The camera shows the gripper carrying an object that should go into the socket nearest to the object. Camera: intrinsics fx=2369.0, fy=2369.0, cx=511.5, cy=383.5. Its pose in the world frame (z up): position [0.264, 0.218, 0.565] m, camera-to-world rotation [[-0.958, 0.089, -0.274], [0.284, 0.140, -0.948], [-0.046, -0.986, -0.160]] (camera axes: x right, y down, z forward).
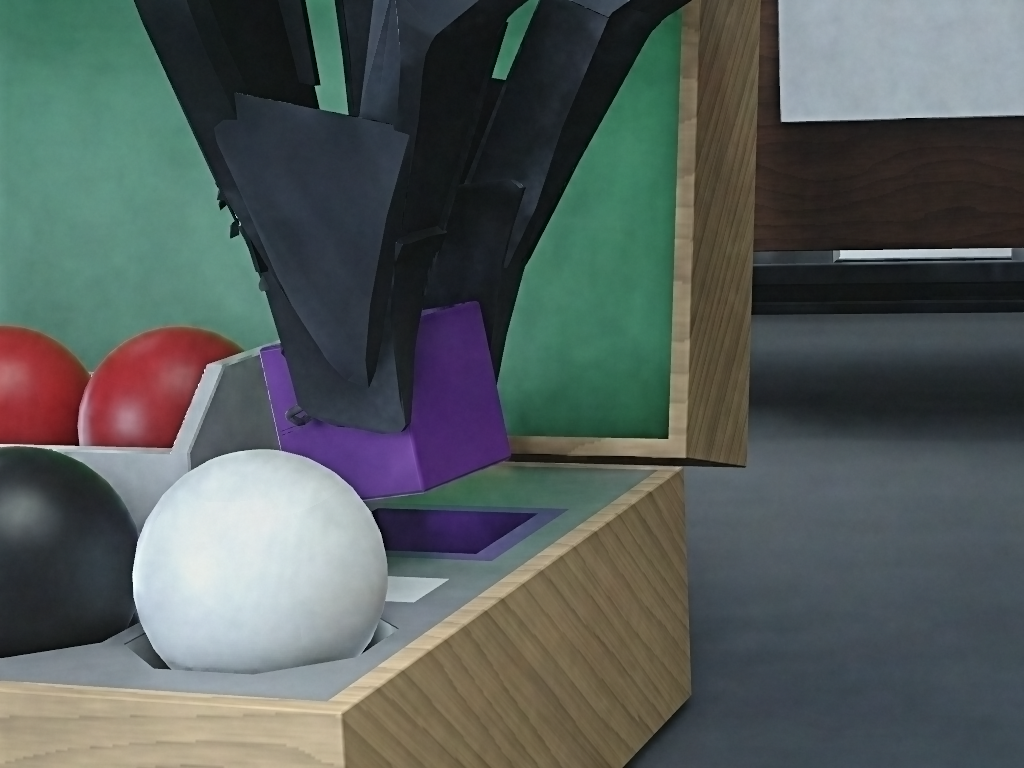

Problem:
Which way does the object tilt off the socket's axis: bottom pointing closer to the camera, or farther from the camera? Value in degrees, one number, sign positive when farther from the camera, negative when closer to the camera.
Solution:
-5
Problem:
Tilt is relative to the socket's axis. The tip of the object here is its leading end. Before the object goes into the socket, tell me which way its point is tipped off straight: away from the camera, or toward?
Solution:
Toward
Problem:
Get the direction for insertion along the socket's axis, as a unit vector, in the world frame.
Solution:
[0.00, 0.00, -1.00]
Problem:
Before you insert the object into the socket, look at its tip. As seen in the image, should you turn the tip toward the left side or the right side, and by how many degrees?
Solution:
The left side, 9 degrees
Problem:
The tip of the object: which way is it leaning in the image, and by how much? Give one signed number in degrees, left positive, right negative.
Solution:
-9°
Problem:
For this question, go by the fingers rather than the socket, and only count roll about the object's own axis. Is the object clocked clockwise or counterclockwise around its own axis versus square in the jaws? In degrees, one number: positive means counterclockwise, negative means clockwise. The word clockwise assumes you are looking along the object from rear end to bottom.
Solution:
-7
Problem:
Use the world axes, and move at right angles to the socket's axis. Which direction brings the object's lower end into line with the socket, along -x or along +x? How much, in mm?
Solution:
5 mm -x
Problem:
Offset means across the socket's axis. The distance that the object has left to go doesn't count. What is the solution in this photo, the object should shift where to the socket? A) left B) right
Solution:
B
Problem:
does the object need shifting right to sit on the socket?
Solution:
yes
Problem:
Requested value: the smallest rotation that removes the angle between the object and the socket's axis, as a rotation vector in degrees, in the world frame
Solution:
[-7, -8, 0]
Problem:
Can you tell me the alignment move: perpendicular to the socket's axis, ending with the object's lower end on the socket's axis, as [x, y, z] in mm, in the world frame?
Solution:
[-5.3, -11.3, 0.0]
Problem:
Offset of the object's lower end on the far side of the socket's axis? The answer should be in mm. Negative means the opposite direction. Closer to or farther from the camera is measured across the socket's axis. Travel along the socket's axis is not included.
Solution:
-12
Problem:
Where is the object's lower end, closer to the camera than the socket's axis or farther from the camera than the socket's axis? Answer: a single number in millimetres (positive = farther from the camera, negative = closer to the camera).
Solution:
-12
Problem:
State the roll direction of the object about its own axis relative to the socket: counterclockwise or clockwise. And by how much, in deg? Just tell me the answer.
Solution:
11° clockwise
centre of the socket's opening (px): (424, 530)
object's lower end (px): (403, 484)
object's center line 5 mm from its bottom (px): (396, 447)
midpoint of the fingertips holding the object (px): (363, 402)
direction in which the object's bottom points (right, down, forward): [0.20, 0.98, 0.08]
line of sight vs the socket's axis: 77°
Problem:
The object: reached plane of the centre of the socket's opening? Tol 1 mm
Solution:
no
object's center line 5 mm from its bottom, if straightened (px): (401, 447)
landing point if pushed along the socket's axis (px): (407, 550)
